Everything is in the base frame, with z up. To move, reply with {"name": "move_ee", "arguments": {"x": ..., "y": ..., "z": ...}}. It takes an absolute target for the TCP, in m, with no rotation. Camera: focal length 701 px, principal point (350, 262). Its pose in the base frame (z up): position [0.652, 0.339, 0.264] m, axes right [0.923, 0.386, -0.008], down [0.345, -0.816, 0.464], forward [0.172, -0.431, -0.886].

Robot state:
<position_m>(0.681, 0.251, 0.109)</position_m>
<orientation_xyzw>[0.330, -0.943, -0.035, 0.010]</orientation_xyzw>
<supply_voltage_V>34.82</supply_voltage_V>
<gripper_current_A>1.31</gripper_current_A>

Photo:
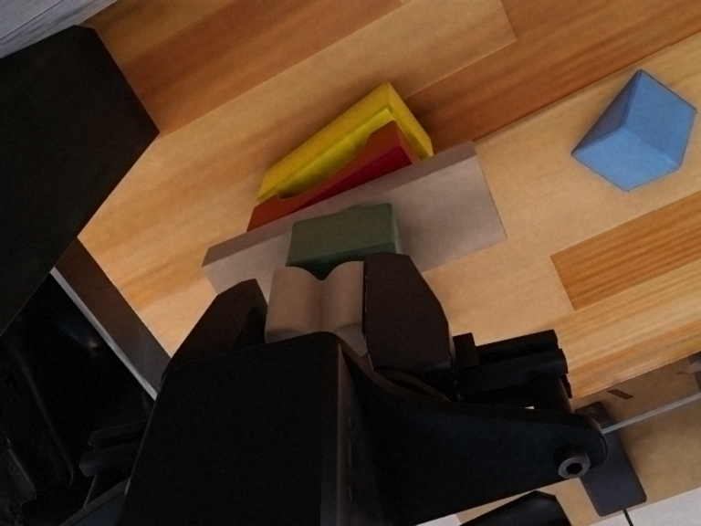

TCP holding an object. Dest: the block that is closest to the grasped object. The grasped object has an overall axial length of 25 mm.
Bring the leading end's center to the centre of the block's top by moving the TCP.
{"name": "move_ee", "arguments": {"x": 0.688, "y": 0.251, "z": 0.104}}

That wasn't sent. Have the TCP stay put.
{"name": "move_ee", "arguments": {"x": 0.681, "y": 0.251, "z": 0.109}}

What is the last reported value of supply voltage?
34.82 V
